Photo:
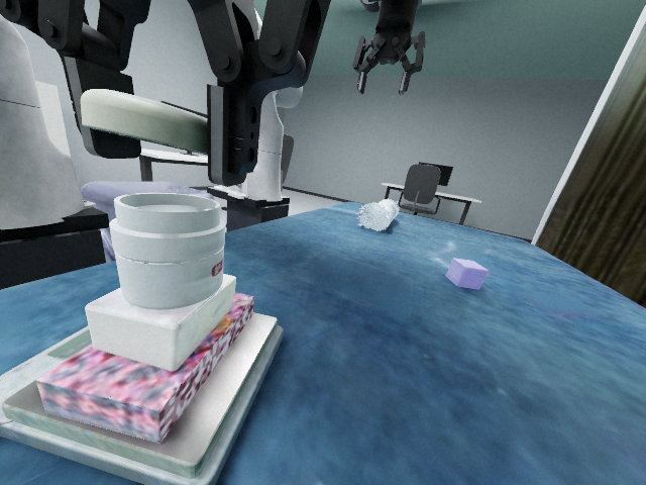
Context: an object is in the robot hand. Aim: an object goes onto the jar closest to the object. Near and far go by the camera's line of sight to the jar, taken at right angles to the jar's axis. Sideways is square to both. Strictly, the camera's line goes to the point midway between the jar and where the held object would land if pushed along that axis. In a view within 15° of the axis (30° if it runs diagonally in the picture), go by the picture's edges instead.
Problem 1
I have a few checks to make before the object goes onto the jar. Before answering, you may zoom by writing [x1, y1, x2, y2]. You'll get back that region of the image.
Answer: [10, 30, 270, 290]
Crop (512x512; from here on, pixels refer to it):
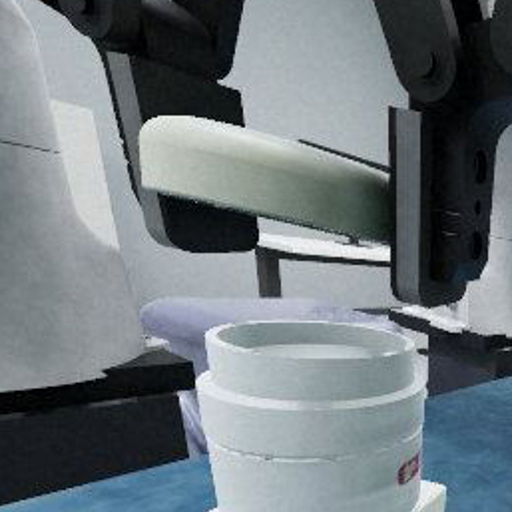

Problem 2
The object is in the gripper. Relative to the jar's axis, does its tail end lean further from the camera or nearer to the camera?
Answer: further

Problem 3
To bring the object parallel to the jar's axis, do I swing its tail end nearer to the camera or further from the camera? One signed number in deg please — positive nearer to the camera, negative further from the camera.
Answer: 2

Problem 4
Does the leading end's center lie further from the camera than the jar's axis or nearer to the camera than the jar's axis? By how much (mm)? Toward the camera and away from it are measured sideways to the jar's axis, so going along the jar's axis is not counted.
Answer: Hard to tell from this view: somewhere between 8 mm nearer and 3 mm further. A closer look or another angle would help.

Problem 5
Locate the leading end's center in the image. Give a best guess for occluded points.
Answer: (312, 227)

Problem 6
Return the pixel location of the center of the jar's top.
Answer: (320, 337)

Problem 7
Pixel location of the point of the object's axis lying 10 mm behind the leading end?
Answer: (313, 182)

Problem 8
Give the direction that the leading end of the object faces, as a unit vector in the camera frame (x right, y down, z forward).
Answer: [-0.21, 0.95, 0.25]

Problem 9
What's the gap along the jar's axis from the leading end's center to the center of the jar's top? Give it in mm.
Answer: 26 mm

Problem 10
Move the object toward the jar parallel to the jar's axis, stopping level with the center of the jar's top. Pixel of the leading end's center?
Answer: (319, 337)
